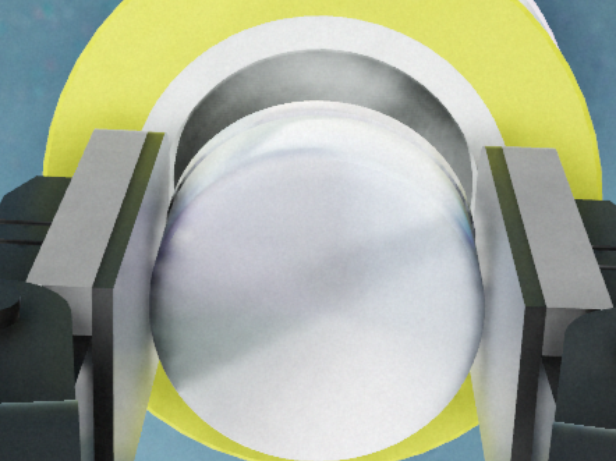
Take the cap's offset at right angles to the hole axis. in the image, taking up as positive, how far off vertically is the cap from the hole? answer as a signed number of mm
-3 mm
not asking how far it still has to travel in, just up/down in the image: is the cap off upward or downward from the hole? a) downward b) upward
a
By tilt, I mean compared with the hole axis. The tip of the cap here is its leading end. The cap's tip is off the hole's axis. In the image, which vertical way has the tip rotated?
Up
